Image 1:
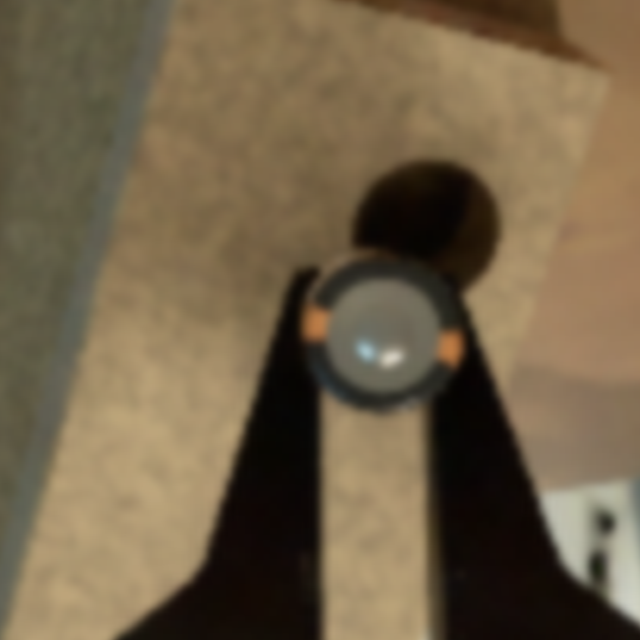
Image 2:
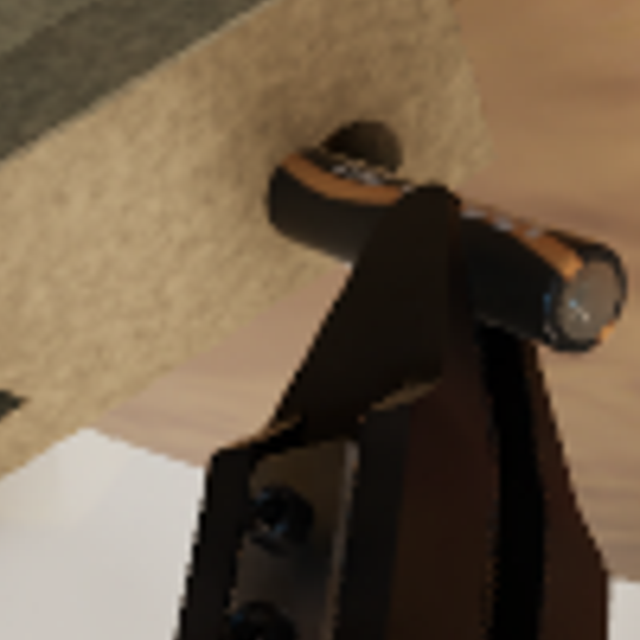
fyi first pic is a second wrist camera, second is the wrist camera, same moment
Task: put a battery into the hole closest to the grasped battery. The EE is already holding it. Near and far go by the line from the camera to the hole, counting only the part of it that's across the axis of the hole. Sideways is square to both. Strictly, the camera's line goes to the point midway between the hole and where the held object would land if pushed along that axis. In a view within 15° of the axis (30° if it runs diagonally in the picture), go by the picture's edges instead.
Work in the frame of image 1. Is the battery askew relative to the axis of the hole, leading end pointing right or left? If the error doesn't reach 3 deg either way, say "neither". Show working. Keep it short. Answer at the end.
Leading end at [362, 309]
30 mm back along its center line: [375, 326]
If it were straight, that would be at [439, 431]
The difference has a component of 61.9 px left
At about 13.79 px/mm, that's 61.9 / 13.79 = 4.5 mm
Its rear end leans asin(4.5 / 30) = 9° that way, so its leading end points right
Answer: right
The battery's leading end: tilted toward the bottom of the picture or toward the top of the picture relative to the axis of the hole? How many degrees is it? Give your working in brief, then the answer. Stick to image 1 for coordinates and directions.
Leading end at [362, 309]
30 mm back along its center line: [375, 326]
If it were straight, that would be at [439, 431]
The difference has a component of 102.5 px toward the top of the picture
At about 13.15 px/mm, that's 102.5 / 13.15 = 7.8 mm
Its rear end leans asin(7.8 / 30) = 15° that way, so its leading end points toward the bottom of the picture
Answer: 15 deg down
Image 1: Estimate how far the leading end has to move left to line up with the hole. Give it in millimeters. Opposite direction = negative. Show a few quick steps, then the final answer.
Leading end at [362, 309], hole at [426, 233]
Gap along the axis ≈ 2.9 mm
Pushed straight in, it lands at [355, 299]
Its miss has a component of 70.6 px left
Scale that way ≈ 11.38 px/mm
Offset = 70.6 / 11.38 = 6.2 mm
Answer: -6.2
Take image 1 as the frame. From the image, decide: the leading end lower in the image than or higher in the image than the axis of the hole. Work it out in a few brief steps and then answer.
Leading end at [362, 309], hole at [426, 233]
Gap along the axis ≈ 2.9 mm
Pushed straight in, it lands at [355, 299]
Its miss has a component of 63.6 px toward the bottom of the picture
Scale that way ≈ 11.04 px/mm
Offset = 63.6 / 11.04 = 5.8 mm
Answer: lower
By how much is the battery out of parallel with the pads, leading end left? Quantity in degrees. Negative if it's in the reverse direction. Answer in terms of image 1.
1
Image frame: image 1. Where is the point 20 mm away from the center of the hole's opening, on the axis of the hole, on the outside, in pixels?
[482, 299]
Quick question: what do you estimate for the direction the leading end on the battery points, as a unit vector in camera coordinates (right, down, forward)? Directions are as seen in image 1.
[-0.01, -0.06, 1.00]
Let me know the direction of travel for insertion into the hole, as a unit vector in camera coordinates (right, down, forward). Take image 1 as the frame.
[-0.17, -0.32, 0.93]
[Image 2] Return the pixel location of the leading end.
[300, 193]
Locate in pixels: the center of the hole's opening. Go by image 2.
[351, 171]
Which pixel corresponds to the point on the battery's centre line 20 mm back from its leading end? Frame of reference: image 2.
[419, 238]
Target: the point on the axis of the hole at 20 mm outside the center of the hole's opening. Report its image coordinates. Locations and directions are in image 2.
[452, 267]
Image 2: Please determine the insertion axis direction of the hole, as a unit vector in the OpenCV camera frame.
[-0.49, -0.43, 0.76]
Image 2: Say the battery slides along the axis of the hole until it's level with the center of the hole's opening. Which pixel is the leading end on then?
[286, 179]
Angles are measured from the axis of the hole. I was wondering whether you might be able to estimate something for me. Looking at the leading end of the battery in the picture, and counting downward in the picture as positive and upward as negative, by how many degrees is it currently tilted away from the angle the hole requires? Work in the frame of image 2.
+15°
